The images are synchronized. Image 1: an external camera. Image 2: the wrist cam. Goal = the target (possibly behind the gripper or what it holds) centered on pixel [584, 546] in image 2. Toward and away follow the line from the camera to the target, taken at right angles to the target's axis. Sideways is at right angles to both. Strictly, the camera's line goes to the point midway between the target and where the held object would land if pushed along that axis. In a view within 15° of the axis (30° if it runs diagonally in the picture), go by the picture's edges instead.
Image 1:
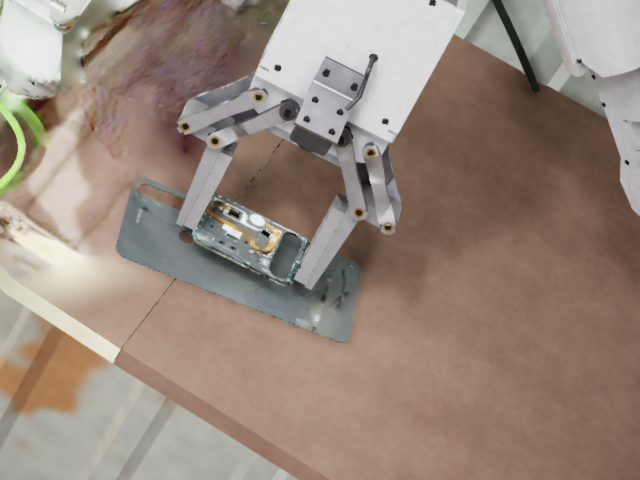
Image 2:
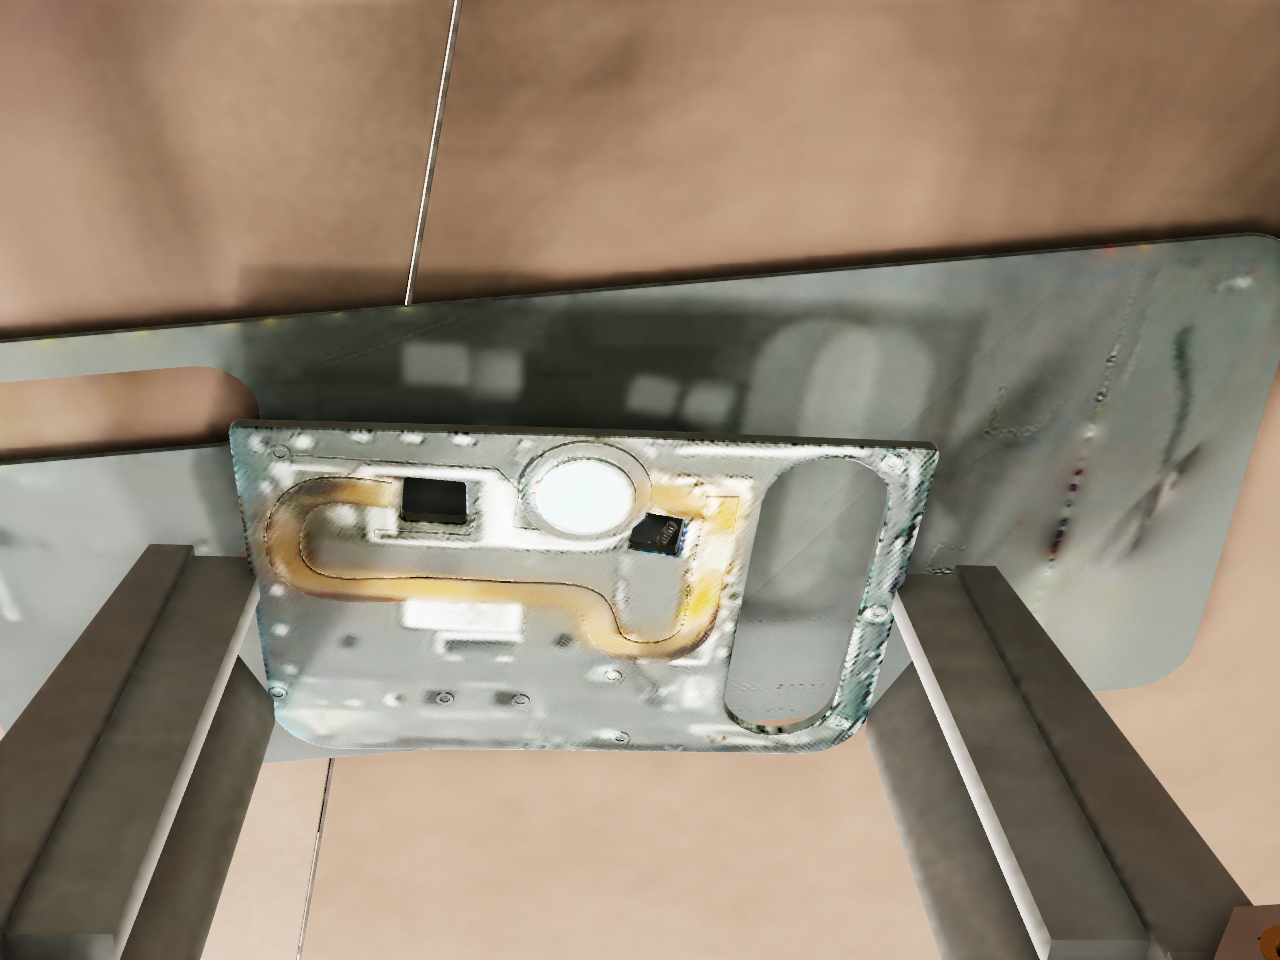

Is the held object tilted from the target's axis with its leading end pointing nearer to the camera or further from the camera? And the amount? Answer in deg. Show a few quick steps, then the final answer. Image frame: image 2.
Leading end at (581, 600)
10 mm back along its center line: (582, 669)
If it were straight, that would be at (583, 671)
The difference has a component of 1.5 px nearer to the camera
At about 6.45 px/mm, that's 1.5 / 6.45 = 0.2 mm
Its rear end leans asin(0.2 / 10) = 1° that way, so its leading end points further from the camera
So: further, 1°
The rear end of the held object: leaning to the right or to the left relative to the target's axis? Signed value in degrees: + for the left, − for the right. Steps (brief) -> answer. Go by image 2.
Leading end at (581, 600)
10 mm back along its center line: (582, 669)
If it were straight, that would be at (583, 671)
The difference has a component of 1.6 px to the left
At about 9.78 px/mm, that's 1.6 / 9.78 = 0.2 mm
Its rear end leans asin(0.2 / 10) = 1° that way, so its leading end points to the right
So: 1
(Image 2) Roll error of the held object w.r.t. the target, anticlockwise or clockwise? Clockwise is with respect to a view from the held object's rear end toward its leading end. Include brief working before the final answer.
Across its leading end, its midline runs from (256, 594) to (894, 606)
Matched to the target, that would run from (263, 624) to (899, 576)
So it's rolled about 8° clockwise
So: clockwise
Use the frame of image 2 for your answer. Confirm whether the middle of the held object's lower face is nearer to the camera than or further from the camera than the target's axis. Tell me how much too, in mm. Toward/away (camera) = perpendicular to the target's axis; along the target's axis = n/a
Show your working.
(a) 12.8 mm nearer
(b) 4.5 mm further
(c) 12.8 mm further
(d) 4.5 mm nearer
Image 2: leading end at (581, 600), target at (584, 546)
Image 1: leading end at (249, 240), target at (241, 258)
Let g be the gap along the axis, d the offset away from image 2's camera, and s the offset to the right in image 2
s ≈ -0.6 mm
In image 2 it looks 5.8 mm out along the axis: 0.7 g + 0.72 d = 5.8
In image 1 it looks 12.2 mm out along the axis: 0.71 g - 0.69 d + 0.13 s = 12.2
Solving: g = 12.9 mm, d = -4.5 mm
So: d
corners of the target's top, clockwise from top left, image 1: (134, 172), (362, 263), (349, 346), (113, 253)
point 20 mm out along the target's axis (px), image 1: (253, 238)
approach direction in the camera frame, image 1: [-0.40, 0.61, 0.68]
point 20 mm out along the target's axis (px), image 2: (589, 677)
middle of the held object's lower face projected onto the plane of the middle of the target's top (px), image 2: (578, 519)
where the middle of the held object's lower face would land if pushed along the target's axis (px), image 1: (241, 253)
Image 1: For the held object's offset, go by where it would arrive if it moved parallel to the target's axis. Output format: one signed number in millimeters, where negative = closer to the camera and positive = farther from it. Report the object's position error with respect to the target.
4.2
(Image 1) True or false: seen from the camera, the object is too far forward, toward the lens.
False
